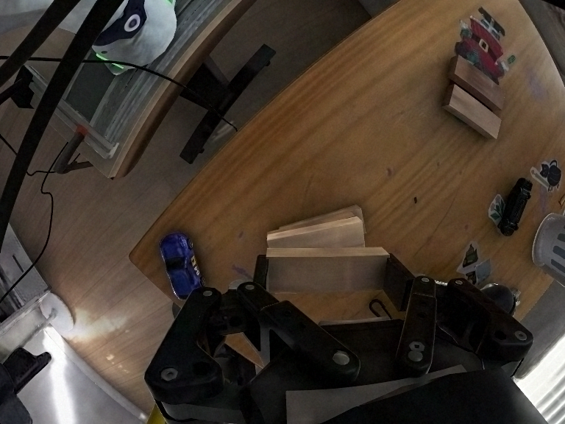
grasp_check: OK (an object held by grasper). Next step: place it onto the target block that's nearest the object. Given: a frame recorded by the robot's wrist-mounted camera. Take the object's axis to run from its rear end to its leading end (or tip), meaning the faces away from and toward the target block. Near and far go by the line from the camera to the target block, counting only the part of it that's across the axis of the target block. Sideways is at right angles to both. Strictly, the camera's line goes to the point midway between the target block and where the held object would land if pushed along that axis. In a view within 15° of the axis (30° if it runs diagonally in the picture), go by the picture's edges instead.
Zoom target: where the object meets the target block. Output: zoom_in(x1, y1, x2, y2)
zoom_in(210, 160, 410, 360)
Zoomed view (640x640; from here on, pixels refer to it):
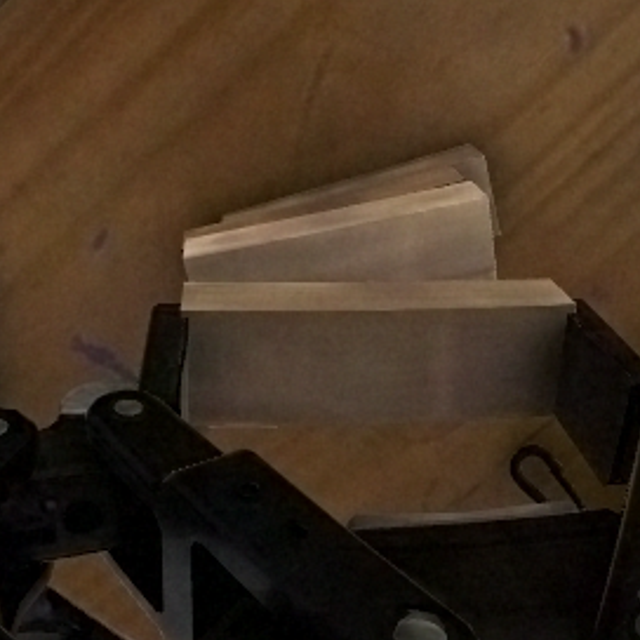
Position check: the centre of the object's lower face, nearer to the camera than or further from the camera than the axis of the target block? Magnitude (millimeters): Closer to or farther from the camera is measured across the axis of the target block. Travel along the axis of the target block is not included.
nearer, 0.2 mm
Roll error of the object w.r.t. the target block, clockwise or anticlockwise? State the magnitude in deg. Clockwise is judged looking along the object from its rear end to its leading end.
clockwise, 12°
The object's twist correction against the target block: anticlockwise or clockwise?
The twist correction is anticlockwise.
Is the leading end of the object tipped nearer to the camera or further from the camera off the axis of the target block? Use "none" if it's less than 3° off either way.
none
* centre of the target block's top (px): (345, 274)
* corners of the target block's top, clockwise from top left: (180, 257), (489, 194), (499, 288), (202, 350)
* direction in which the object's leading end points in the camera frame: [-0.01, -0.22, 0.98]
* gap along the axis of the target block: 35.4 mm
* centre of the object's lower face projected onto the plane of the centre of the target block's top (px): (345, 274)
